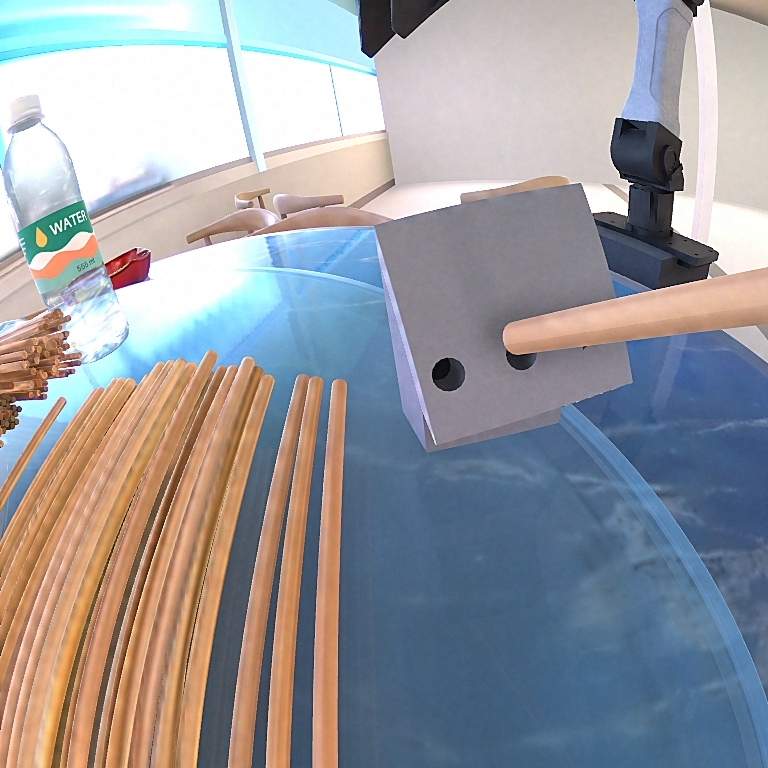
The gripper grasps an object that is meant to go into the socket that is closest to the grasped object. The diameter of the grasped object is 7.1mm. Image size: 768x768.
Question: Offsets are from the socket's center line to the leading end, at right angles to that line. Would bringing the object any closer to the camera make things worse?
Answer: Yes
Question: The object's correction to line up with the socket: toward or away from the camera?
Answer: Away
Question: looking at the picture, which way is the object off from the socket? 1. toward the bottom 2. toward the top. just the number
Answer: 2
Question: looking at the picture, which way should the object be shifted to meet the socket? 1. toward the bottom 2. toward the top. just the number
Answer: 1
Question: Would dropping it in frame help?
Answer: Yes
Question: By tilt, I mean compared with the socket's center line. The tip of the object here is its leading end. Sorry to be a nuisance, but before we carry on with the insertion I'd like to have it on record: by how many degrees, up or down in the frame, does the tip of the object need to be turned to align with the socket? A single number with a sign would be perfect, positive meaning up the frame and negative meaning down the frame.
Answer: +9.2°
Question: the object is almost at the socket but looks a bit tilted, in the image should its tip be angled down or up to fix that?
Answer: its tip should be angled up.
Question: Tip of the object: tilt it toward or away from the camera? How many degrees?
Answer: Away, 20.2°
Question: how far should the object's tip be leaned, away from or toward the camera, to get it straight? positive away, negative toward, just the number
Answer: +20.2°
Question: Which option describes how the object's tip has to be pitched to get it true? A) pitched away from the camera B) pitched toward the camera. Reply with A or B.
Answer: A
